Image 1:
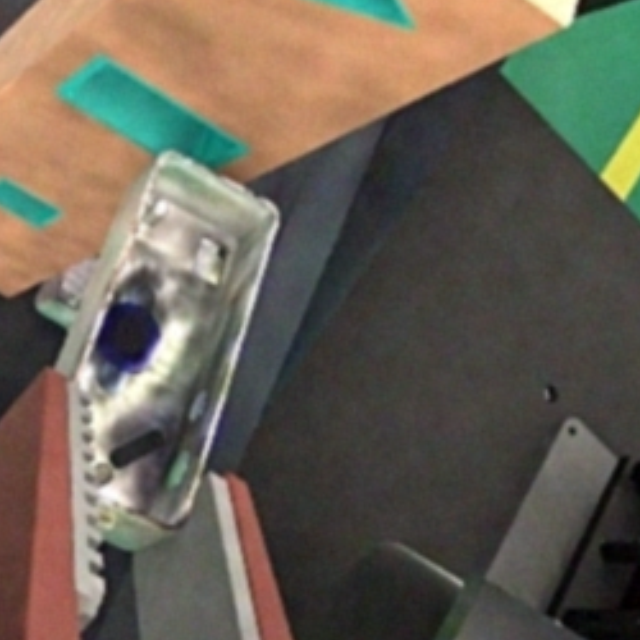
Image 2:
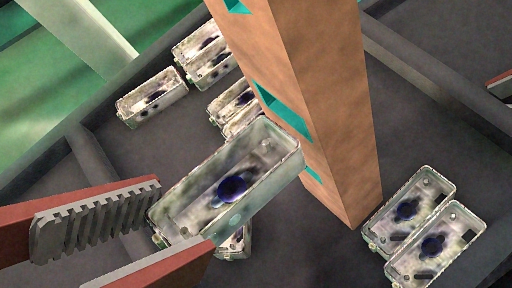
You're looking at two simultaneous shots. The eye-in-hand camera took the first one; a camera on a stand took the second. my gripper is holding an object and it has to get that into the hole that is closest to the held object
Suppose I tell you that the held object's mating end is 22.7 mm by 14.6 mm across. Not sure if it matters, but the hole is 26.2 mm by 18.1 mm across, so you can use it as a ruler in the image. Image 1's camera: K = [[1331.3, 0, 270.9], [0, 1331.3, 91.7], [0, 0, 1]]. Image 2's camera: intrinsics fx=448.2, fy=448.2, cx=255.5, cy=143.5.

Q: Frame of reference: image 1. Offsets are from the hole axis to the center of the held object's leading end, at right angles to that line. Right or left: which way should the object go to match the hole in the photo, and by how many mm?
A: Left, 13 mm

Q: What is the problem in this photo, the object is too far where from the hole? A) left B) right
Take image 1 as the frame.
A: B

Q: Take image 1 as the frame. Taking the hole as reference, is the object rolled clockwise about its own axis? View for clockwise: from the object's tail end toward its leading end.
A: No

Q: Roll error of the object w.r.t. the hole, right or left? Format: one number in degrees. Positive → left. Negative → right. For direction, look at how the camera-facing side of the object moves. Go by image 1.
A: 5

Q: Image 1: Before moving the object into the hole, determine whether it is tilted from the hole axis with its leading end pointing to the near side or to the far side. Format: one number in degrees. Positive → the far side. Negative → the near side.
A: 7

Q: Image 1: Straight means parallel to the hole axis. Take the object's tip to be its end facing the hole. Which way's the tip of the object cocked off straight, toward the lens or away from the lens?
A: Away

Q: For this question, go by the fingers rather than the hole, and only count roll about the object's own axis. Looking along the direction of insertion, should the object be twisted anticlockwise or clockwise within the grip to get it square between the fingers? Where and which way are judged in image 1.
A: clockwise
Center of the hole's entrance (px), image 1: (150, 120)
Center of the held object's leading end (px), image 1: (207, 188)
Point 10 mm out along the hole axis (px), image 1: (127, 169)
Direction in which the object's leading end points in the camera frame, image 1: [0.26, -0.76, 0.60]
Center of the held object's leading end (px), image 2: (287, 136)
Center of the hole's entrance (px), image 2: (282, 111)
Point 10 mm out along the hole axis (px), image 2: (264, 128)
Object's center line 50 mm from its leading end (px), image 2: (182, 227)
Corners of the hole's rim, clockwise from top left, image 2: (254, 82), (300, 118), (309, 140), (266, 105)
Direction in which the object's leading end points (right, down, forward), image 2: [0.74, -0.63, 0.24]
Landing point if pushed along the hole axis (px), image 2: (301, 122)
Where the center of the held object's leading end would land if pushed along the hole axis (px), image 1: (223, 150)
